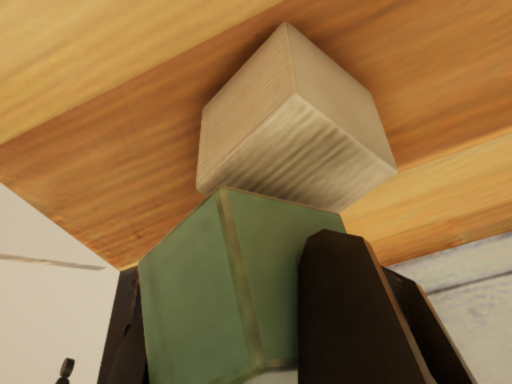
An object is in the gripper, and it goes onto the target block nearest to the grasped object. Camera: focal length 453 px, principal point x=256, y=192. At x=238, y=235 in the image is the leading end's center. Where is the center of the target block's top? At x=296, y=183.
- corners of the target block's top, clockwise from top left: x=193, y=191, x=297, y=94, x=401, y=174, x=295, y=246
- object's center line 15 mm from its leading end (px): x=255, y=309
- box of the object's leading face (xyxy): [134, 180, 341, 271]
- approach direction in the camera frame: [-0.03, -0.72, 0.69]
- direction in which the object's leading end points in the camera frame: [-0.21, -0.83, 0.51]
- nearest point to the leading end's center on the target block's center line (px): x=301, y=218
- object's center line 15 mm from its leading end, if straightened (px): x=239, y=303
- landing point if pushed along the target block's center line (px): x=238, y=199

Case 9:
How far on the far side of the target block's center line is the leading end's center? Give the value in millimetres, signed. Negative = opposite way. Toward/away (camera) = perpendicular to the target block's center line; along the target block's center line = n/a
3.8

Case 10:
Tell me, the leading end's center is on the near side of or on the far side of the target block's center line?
far side

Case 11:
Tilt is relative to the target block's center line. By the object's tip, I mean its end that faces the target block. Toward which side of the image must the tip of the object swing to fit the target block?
Right

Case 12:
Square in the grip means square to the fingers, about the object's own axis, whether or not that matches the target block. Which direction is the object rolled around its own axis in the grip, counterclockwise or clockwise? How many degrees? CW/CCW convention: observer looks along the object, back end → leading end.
12° counterclockwise

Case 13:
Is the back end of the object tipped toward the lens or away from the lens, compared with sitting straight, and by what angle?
Away from the lens, 13°

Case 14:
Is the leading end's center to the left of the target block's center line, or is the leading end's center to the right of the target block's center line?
left

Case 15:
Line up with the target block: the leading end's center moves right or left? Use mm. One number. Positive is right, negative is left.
12.1

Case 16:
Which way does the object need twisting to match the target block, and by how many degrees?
Clockwise, 4°

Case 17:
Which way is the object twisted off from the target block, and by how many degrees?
Counterclockwise, 4°
